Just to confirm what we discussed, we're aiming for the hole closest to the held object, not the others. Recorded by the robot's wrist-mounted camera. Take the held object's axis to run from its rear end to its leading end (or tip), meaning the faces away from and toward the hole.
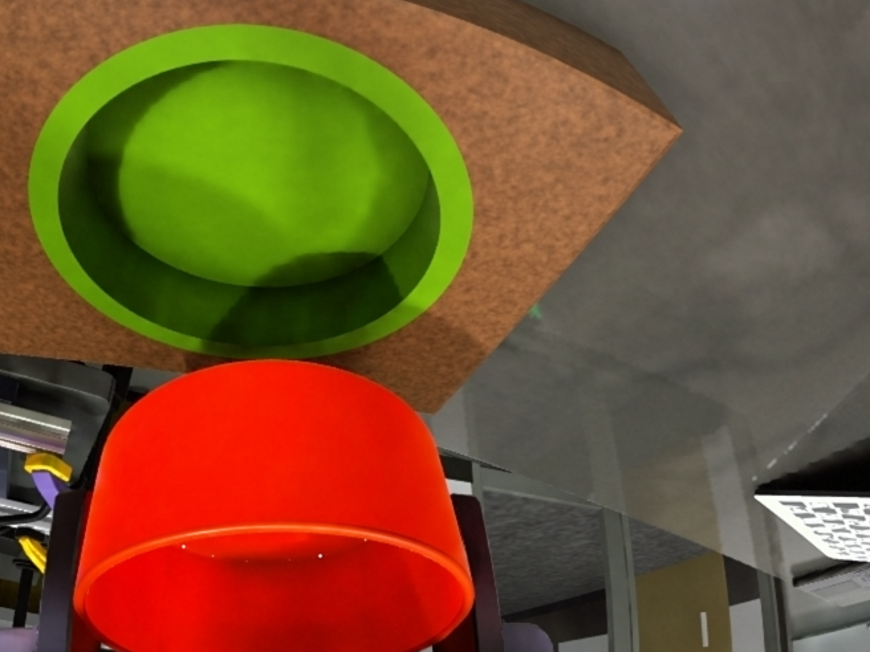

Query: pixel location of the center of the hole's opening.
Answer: (244, 234)
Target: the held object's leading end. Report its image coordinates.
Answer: (270, 478)
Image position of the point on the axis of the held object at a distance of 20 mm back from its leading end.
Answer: (272, 562)
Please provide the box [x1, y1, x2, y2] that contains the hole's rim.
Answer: [58, 60, 439, 346]
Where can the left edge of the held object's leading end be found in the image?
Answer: (107, 471)
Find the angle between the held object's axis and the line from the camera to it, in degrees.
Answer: 54°
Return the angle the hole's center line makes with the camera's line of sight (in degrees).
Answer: 43°
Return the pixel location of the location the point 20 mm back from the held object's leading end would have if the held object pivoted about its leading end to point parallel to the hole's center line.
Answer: (263, 570)
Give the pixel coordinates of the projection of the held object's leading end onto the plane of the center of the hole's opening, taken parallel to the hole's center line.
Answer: (282, 333)
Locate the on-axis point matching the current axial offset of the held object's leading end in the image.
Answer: (220, 397)
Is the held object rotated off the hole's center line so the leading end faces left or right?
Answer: left
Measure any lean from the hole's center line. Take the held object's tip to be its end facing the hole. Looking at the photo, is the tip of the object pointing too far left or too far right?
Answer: It's pointing too far left.
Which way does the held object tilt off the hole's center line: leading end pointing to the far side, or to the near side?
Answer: far side
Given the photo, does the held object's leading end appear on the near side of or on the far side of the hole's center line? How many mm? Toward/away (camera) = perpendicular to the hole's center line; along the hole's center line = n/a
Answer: far side, 31.8 mm
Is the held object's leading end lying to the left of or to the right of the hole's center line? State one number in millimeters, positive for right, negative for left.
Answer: 10.5
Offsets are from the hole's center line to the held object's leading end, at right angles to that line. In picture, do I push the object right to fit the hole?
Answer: No
